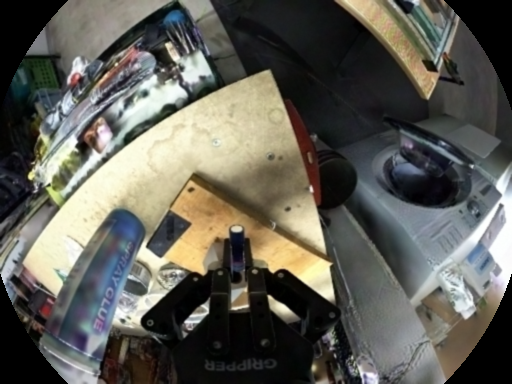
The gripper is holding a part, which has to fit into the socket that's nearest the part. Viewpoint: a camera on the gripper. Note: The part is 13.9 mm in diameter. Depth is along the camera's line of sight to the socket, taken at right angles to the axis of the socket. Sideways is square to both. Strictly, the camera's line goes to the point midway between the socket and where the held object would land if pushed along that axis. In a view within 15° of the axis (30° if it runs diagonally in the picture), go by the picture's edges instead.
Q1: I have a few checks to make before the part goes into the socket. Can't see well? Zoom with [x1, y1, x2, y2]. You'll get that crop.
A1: [190, 220, 290, 320]
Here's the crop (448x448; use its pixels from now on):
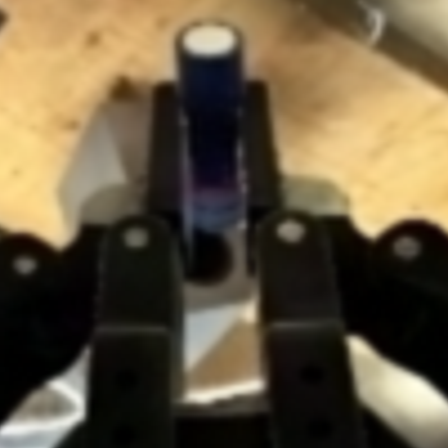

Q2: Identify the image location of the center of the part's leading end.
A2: (217, 214)

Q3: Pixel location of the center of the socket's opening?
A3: (195, 250)

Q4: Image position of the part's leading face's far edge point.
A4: (229, 196)

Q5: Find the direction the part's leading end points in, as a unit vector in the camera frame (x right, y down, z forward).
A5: [-0.02, 0.92, 0.40]

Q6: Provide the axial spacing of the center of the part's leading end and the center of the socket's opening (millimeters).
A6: 17.2 mm

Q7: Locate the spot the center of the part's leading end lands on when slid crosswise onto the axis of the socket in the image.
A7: (223, 213)

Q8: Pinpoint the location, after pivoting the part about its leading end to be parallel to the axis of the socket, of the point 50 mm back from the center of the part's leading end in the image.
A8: (319, 75)

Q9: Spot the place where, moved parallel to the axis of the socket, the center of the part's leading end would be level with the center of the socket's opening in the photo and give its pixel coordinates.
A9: (189, 251)

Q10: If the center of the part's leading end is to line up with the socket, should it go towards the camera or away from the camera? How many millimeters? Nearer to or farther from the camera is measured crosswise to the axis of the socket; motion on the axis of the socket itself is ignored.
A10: away, 1.5 mm
